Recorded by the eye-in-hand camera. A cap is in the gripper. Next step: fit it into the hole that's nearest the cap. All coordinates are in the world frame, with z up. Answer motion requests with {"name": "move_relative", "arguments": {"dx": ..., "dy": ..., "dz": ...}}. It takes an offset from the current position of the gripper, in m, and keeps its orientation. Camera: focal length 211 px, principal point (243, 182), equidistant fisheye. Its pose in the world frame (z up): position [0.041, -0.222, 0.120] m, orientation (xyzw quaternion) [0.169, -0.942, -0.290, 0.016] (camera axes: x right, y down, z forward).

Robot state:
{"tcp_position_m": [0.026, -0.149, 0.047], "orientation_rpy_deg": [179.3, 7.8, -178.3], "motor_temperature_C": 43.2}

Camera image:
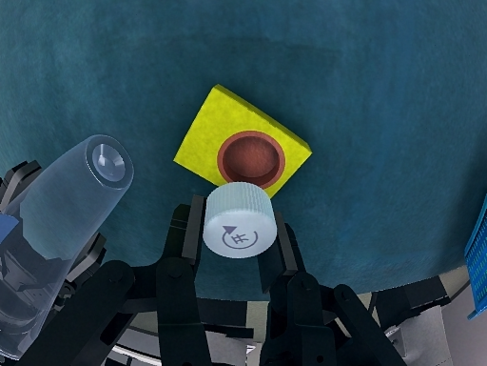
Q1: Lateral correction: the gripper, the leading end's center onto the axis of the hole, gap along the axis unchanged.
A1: {"name": "move_relative", "arguments": {"dx": -0.002, "dy": -0.010, "dz": 0.000}}

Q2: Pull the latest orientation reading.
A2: [179.3, 7.8, -178.3]
